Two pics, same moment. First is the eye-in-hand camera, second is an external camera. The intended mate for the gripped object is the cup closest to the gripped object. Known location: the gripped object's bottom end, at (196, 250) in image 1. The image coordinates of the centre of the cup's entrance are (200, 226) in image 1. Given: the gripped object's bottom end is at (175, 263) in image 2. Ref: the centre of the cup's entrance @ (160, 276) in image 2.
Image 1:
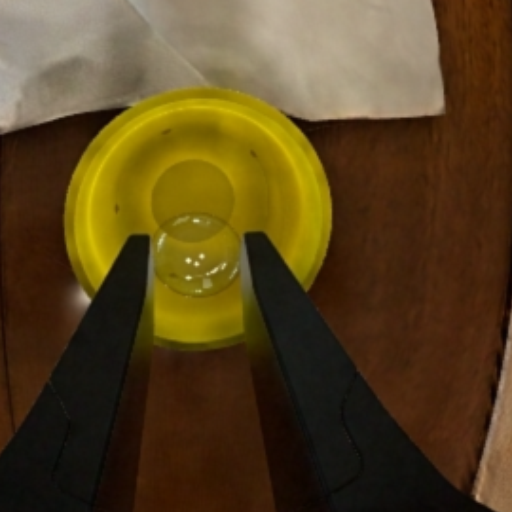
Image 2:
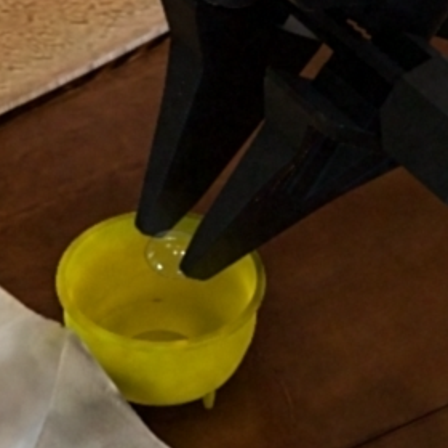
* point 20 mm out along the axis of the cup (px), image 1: (209, 250)
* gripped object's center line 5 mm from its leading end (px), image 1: (198, 260)
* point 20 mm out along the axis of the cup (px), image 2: (159, 224)
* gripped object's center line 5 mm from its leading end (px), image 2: (177, 249)
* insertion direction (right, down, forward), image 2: [0.05, 0.77, 0.63]
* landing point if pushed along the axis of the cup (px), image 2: (175, 273)
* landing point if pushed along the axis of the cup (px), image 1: (194, 245)
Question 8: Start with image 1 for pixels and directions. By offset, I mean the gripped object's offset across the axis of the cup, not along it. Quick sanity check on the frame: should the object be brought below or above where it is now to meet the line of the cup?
Above
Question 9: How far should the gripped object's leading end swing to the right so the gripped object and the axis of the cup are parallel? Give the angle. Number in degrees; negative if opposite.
+1
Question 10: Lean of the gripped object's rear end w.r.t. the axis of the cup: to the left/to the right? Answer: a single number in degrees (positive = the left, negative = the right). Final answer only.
-1
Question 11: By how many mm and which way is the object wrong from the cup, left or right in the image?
1.3 mm left
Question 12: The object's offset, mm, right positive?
-1.3 mm
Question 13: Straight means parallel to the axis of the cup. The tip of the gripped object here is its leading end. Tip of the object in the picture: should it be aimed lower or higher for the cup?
lower
